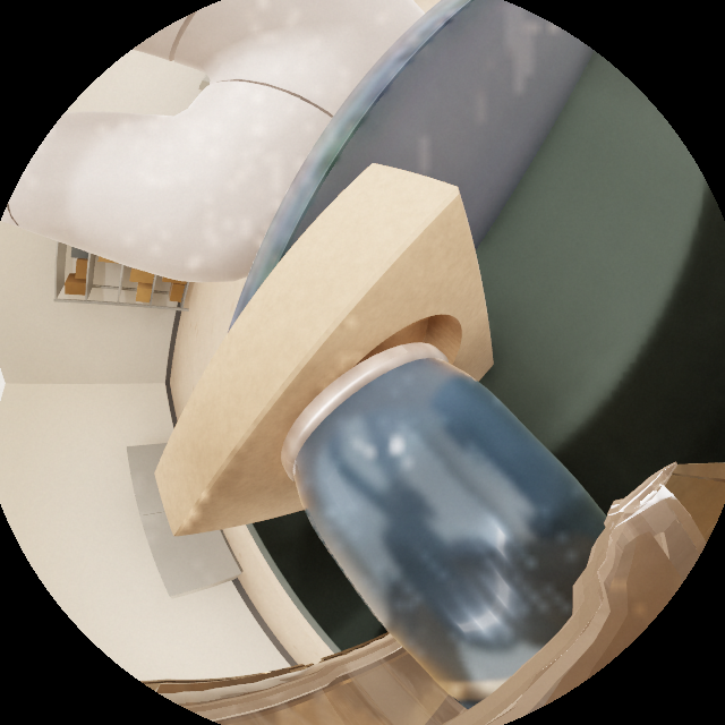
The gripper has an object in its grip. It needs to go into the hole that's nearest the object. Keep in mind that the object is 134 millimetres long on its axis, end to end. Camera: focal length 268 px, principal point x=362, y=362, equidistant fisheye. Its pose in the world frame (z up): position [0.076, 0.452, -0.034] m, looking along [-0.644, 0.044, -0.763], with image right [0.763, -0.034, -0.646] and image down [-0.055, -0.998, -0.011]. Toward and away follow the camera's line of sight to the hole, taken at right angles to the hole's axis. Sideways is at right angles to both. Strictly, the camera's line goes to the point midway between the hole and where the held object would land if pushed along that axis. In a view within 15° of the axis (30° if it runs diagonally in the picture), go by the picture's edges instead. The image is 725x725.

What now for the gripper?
Tilt the object's back end 4° further from the camera, pivoting on its leading end. Move the object 9.1 mm to the right and 4.2 mm further from the camera. Then slide it straight in.

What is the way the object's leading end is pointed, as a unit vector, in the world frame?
[-0.75, 0.66, -0.06]

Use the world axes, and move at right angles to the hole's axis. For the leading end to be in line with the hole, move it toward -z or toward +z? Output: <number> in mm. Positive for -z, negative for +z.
8.3

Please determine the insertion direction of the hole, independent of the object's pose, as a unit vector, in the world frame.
[-0.74, 0.68, 0.00]
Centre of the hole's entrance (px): x=394, y=397
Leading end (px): x=370, y=420
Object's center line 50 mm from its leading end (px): x=495, y=569
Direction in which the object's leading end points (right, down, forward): [-0.55, -0.62, 0.56]
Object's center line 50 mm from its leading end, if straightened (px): x=496, y=563
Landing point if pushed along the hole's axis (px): x=365, y=415
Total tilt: 4°
